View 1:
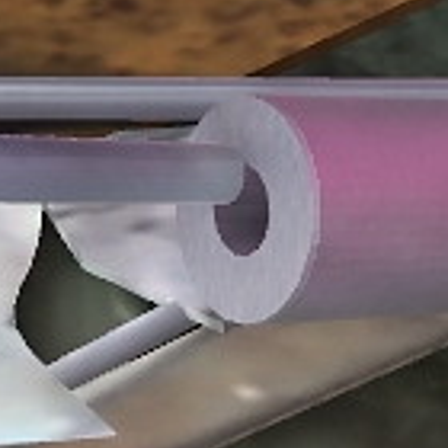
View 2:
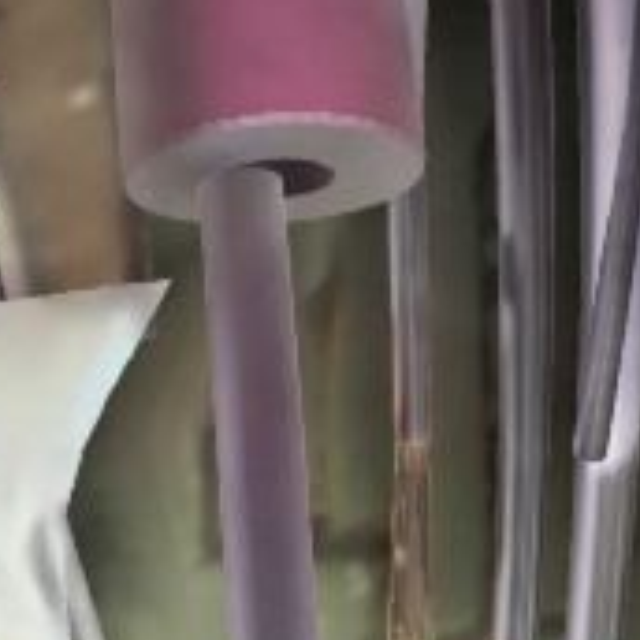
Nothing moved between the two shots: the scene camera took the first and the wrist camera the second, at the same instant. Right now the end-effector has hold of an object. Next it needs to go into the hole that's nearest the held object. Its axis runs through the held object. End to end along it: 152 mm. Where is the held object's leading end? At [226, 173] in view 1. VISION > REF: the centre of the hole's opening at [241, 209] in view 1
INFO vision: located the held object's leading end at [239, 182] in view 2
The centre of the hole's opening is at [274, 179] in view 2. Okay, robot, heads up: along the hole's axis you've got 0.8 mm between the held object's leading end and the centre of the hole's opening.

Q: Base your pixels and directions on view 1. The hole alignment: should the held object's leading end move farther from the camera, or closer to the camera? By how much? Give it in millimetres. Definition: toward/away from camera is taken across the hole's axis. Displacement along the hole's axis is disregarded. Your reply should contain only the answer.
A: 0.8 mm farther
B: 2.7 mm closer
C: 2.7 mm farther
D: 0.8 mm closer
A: D

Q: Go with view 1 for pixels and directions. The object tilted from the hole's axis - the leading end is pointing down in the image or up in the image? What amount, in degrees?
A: down, 1°

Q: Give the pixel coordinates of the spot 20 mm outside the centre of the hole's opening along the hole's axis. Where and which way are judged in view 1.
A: [16, 214]

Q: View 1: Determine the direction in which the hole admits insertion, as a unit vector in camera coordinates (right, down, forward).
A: [0.79, -0.03, 0.61]

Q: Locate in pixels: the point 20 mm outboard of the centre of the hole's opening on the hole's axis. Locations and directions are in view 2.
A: [301, 500]

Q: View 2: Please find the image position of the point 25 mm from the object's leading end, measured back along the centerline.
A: [275, 602]

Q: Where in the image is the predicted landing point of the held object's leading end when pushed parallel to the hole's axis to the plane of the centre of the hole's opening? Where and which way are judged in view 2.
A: [238, 170]

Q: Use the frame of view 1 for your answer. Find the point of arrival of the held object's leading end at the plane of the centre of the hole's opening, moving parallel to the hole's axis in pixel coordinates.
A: [234, 173]

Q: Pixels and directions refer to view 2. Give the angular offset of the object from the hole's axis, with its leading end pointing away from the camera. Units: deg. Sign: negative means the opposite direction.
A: 1

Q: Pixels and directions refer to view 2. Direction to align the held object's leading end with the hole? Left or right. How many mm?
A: right, 2.0 mm

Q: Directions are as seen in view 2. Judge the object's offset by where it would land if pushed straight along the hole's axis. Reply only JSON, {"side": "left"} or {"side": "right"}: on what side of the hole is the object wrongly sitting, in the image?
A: {"side": "left"}
